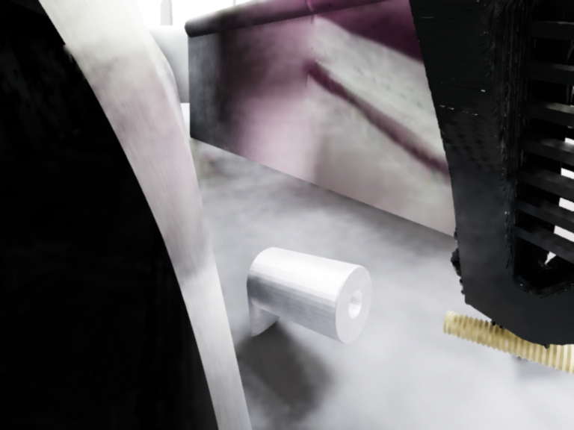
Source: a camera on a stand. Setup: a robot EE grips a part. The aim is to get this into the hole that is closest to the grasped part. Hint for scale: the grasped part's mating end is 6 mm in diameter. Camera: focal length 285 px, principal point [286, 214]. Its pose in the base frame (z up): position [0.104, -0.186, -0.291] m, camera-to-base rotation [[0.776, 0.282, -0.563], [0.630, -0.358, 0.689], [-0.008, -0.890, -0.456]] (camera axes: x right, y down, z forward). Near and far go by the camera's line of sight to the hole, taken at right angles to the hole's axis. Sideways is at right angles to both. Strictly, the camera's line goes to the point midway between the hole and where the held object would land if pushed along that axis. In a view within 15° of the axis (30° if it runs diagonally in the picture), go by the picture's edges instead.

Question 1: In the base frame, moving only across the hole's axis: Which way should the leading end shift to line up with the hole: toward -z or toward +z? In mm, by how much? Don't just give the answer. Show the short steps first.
Move toward the bottom of the picture ≈ 2.5 mm, along [0.16, -0.66, -0.73]
Move further from the camera ≈ -4.3 mm, along [0.14, 0.75, -0.64]
z: 2.5 × -0.73 + -4.3 × -0.64 = 0.9 mm
Answer: 0.9 mm +z

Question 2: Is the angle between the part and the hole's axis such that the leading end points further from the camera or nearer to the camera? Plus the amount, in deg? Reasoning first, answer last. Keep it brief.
Leading end at [446, 321]
20 mm back along its center line: [555, 354]
If it were straight, that would be at [555, 353]
The difference has a component of 0.2 px nearer to the camera
At about 0.48 px/mm, that's 0.2 / 0.48 = 0.4 mm
Its back end leans asin(0.4 / 20) = 1° that way, so its leading end points further from the camera
Answer: 1° further

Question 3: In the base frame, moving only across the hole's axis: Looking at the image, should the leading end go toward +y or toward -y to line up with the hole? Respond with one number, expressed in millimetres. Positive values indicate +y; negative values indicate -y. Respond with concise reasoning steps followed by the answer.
Move toward the bottom of the picture ≈ 2.5 mm, along [0.16, -0.66, -0.73]
Move further from the camera ≈ -4.3 mm, along [0.14, 0.75, -0.64]
y: 2.5 × -0.66 + -4.3 × 0.75 = -4.9 mm
Answer: -4.9

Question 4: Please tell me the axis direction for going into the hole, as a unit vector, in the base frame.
[-0.98, 0.00, -0.22]

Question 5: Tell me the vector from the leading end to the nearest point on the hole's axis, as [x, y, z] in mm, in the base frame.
[-0.2, -4.9, 0.9]

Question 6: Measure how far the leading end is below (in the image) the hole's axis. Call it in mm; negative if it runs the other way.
-2.5

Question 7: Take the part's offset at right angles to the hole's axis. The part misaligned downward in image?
No

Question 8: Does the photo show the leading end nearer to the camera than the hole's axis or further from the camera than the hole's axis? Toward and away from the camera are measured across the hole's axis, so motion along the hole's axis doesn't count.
further

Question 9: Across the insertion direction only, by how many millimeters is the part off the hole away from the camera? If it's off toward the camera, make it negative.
+4.3 mm

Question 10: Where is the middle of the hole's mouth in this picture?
[355, 304]

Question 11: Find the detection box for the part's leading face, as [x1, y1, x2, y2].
[443, 309, 449, 333]

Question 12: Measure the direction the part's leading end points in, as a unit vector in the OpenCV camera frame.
[-0.74, -0.08, 0.67]

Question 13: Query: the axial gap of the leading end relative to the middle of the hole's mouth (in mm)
22.4

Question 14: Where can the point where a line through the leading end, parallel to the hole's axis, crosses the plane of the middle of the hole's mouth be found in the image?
[363, 297]
